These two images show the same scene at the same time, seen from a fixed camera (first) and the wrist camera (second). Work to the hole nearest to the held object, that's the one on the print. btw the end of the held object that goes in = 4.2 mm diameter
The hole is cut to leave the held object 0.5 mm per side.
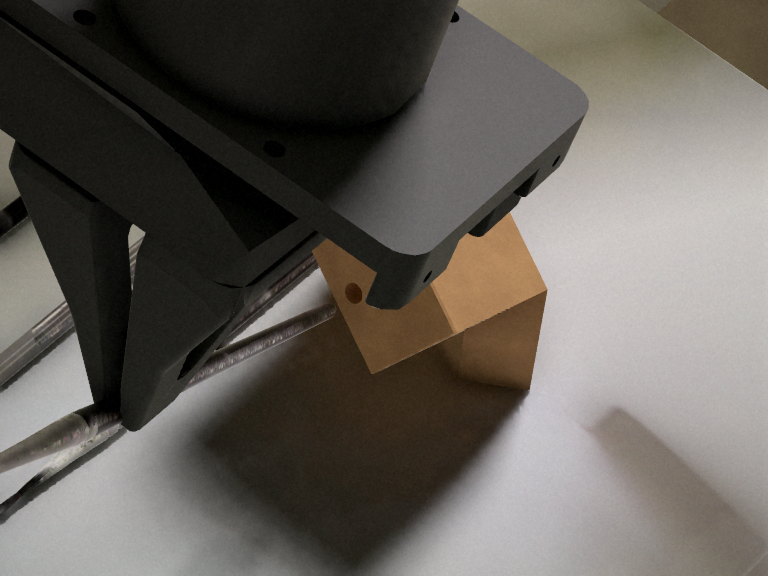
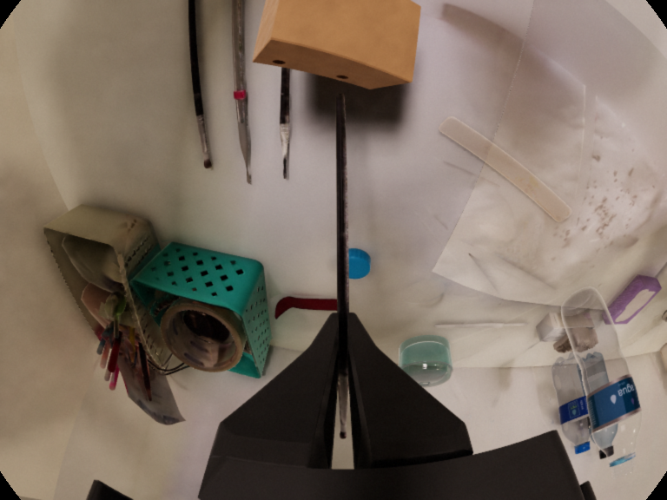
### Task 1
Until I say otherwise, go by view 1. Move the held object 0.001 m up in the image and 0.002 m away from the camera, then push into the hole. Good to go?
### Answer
Not yet. That move goes the wrong way. Swing the held object's tail end 16.5 degrees away from the camera, pivoting on its leading end. Shift the held object 0.001 m up in the image and 0.002 m towards the camera. Then push it straight in.
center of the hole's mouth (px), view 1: [353, 293]
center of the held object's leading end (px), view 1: [331, 309]
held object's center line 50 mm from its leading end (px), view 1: [240, 351]
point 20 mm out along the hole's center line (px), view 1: [300, 316]
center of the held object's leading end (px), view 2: [340, 93]
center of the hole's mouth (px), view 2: [342, 77]
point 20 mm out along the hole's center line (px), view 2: [335, 120]
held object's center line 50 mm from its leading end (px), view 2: [342, 206]
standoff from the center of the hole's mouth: 0.007 m
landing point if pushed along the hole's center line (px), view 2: [342, 78]
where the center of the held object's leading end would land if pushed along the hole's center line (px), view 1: [350, 300]
